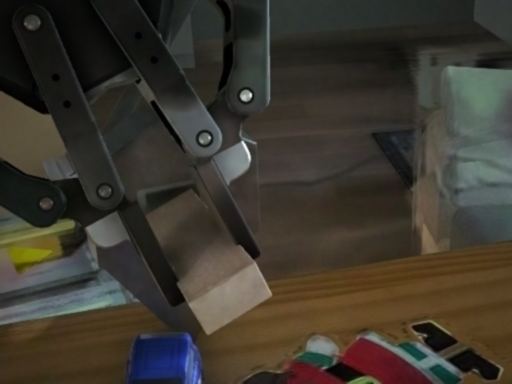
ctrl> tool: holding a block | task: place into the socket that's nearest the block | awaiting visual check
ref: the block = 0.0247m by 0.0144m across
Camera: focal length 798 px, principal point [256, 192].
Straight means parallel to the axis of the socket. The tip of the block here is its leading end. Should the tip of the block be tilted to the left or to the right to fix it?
The tip should be tilted to the left.
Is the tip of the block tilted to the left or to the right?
The tip is tilted to the right.
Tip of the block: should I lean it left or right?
Left.
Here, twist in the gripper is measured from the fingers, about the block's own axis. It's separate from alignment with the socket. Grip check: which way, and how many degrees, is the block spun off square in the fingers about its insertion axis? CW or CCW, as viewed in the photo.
CCW 2°
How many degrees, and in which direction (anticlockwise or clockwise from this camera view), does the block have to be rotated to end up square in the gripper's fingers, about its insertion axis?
2°, clockwise
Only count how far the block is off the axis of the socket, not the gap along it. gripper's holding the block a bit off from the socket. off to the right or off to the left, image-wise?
to the left
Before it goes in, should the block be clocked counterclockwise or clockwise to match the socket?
clockwise
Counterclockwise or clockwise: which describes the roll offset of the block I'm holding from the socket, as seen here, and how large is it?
Counterclockwise, 21°.
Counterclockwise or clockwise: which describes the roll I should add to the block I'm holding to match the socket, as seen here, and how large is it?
Clockwise, 21°.
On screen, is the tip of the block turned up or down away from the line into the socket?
down
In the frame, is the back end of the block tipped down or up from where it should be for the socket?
up
